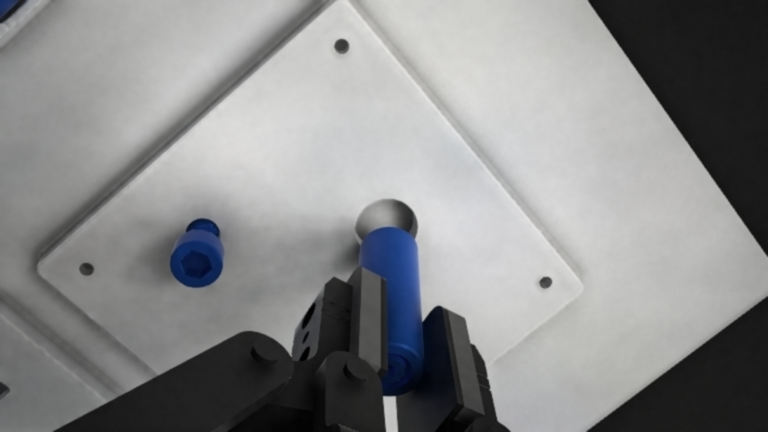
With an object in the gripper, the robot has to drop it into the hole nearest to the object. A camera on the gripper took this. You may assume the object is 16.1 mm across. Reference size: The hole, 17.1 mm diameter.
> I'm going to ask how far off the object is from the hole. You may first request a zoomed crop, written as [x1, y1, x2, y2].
[270, 152, 550, 432]
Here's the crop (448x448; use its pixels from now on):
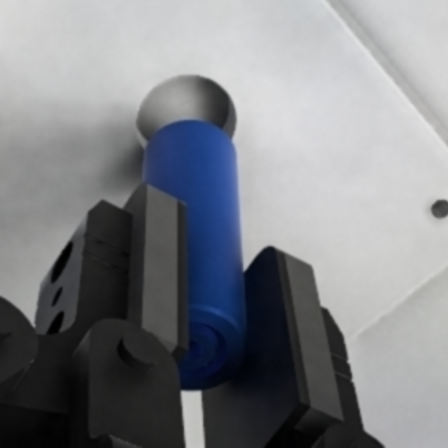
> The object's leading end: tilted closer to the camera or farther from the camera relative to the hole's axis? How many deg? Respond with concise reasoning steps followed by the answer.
Leading end at [190, 158]
30 mm back along its center line: [190, 265]
If it were straight, that would be at [216, 236]
The difference has a component of 22.1 px farther from the camera
At about 5.83 px/mm, that's 22.1 / 5.83 = 3.8 mm
Its back end leans asin(3.8 / 30) = 7° that way, so its leading end points closer to the camera
So: 7° closer
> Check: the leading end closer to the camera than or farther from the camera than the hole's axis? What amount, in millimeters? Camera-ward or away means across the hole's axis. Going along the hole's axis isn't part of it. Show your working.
Leading end at [190, 158], hole at [186, 122]
Gap along the axis ≈ 2.4 mm
Pushed straight in, it lands at [188, 152]
Its miss has a component of 29.2 px farther from the camera
Scale that way ≈ 5.3 px/mm
Offset = 29.2 / 5.3 = 5.5 mm
So: 5.5 mm farther
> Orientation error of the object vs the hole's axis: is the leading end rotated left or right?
right
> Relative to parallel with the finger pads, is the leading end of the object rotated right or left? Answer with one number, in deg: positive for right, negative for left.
0
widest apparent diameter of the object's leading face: 93 px
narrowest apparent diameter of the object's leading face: 78 px
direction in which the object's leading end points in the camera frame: [0.01, -0.51, 0.86]
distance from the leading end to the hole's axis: 5.7 mm
